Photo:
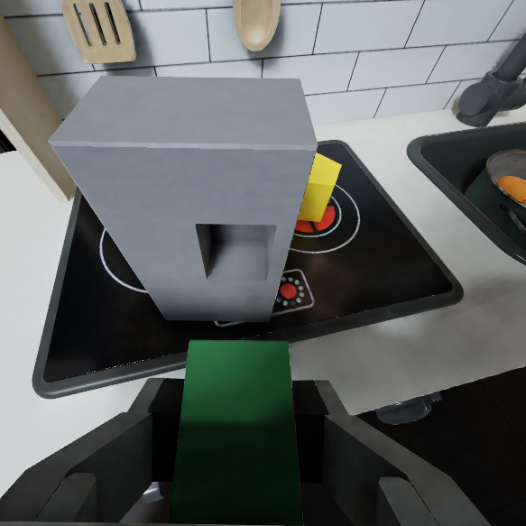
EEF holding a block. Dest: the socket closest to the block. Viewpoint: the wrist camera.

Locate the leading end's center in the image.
x=239, y=352
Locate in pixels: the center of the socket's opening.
x=236, y=256
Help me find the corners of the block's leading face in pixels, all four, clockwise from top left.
x=188, y=339, x=288, y=340, x=273, y=361, x=206, y=360
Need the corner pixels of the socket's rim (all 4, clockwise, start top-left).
x=194, y=223, x=276, y=225, x=266, y=280, x=206, y=279
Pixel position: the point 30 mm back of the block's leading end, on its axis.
x=237, y=476
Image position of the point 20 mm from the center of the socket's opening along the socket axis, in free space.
x=234, y=306
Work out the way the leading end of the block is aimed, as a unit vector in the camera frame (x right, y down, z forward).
[0.01, -0.84, 0.55]
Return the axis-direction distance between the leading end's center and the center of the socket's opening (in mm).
34 mm
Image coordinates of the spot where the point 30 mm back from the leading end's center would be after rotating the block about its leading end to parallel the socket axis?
x=236, y=478
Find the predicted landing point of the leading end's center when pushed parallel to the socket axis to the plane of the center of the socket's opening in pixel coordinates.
x=241, y=263
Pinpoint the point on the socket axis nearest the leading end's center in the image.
x=232, y=348
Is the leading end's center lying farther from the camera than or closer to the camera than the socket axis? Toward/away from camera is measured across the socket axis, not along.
farther
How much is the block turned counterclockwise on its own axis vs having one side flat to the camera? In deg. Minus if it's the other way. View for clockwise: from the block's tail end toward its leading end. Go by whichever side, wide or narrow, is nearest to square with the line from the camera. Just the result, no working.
+1
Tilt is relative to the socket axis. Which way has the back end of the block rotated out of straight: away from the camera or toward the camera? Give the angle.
Away from the camera, 4°
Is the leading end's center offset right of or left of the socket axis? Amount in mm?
right, 2 mm
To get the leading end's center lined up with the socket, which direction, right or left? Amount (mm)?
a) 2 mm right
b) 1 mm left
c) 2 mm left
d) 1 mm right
c
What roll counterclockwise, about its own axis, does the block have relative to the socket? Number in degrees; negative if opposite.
0
